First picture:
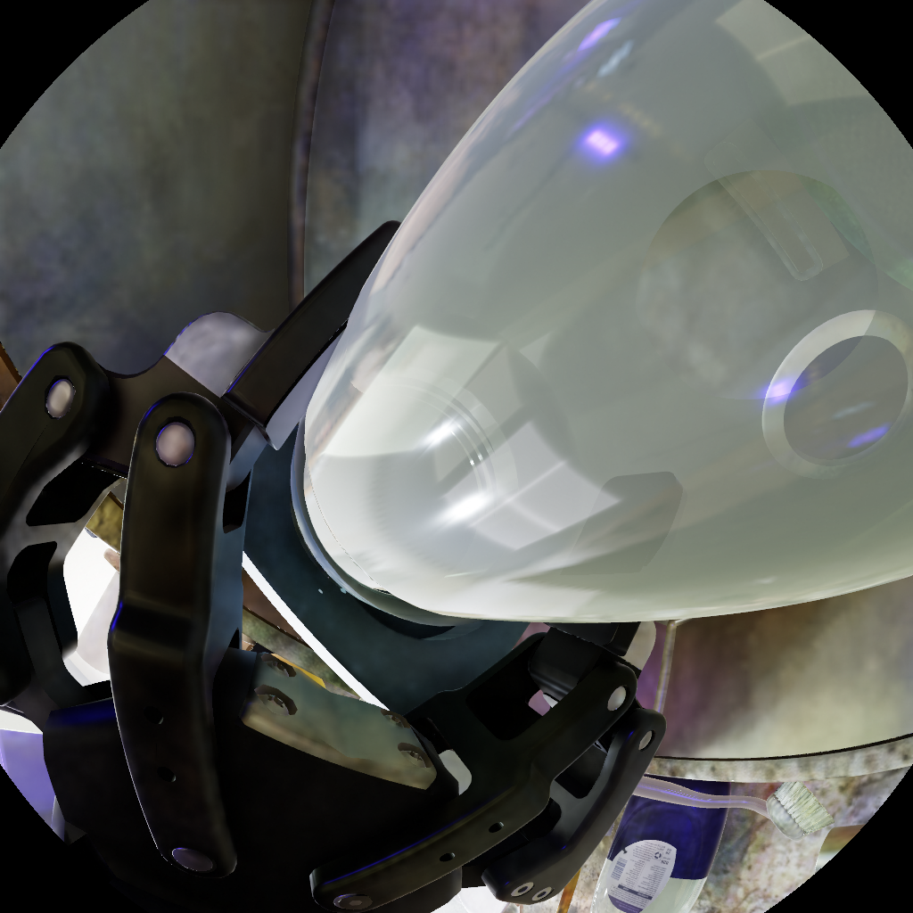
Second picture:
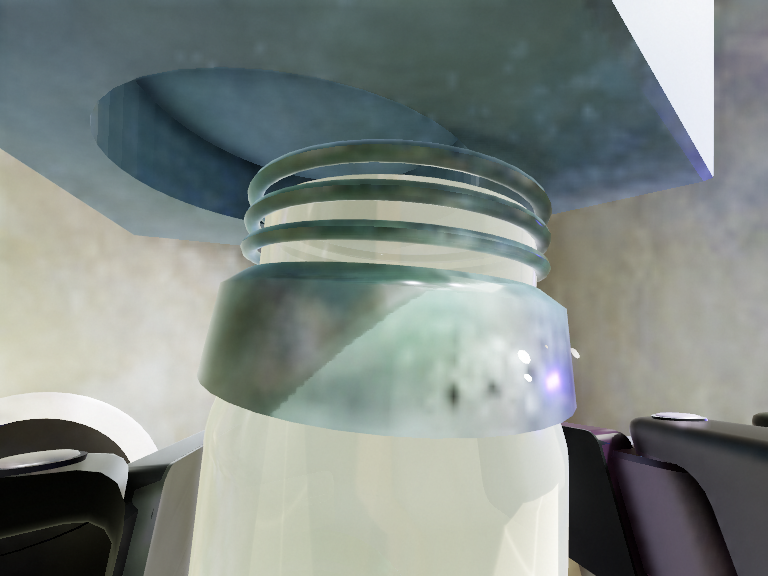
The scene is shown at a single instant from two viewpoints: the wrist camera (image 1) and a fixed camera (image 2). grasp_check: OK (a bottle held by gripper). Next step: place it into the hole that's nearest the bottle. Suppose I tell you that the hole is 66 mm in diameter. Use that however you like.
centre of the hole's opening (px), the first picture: (435, 535)
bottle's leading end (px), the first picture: (394, 498)
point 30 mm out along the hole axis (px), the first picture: (489, 508)
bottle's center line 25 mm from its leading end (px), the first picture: (435, 477)
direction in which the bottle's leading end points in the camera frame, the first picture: [-0.53, 0.30, 0.79]
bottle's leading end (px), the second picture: (395, 224)
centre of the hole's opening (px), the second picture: (318, 197)
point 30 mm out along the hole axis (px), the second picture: (315, 335)
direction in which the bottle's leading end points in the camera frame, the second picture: [0.08, -0.99, 0.10]
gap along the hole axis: 4 mm
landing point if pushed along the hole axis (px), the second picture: (395, 206)
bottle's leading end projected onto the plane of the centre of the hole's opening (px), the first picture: (389, 502)
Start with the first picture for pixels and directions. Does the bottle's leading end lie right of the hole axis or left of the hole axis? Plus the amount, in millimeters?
16 mm left
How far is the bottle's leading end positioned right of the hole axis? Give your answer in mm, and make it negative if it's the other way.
-16
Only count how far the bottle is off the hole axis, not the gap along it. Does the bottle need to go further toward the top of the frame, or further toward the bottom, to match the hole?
Further toward the bottom
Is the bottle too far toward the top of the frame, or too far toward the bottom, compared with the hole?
Too far toward the top
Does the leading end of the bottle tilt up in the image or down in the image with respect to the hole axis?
up
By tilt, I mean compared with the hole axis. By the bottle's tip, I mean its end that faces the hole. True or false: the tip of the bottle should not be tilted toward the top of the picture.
True
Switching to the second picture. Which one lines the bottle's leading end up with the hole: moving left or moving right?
left
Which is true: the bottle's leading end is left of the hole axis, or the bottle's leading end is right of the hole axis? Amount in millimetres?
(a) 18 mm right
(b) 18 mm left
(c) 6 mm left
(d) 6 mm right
a
